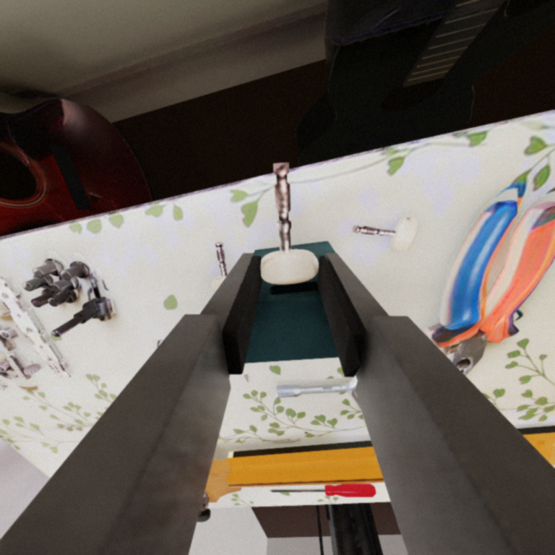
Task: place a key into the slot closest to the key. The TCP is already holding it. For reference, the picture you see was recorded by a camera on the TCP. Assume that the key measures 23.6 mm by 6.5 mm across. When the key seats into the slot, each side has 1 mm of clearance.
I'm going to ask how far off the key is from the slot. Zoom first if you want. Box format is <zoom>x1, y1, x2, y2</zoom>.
<zoom>220, 110, 430, 320</zoom>
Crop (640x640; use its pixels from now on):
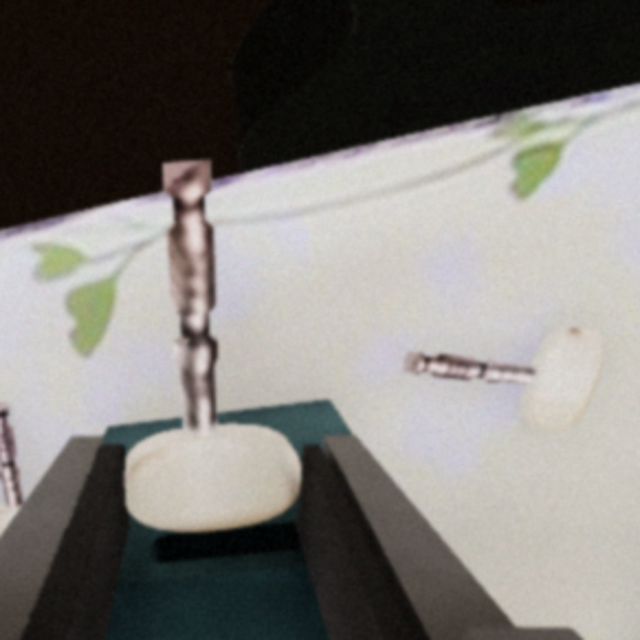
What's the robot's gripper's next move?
Tilt the key's back end 4 degrees left and 5 degrees to the far side, pivoting on its leading end. Roll it 7 degrees clockwise, as seen from its back end. Move the key 3.5 mm right. Then push it straight in.
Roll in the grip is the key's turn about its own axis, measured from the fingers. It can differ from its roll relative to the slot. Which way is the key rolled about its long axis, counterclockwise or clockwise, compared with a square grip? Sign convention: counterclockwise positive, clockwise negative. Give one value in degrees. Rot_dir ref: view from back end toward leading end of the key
6
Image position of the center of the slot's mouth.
(242,540)
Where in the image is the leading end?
(214,522)
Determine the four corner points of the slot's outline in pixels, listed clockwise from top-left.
(154,536), (331,518), (342,545), (148,564)
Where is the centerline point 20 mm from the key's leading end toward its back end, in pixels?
(206,381)
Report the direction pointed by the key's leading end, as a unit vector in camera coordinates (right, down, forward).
[0.08, 0.88, 0.47]
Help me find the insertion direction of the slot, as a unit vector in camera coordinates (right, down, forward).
[0.14, 0.91, 0.39]
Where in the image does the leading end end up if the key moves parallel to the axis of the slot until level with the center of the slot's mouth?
(216,541)
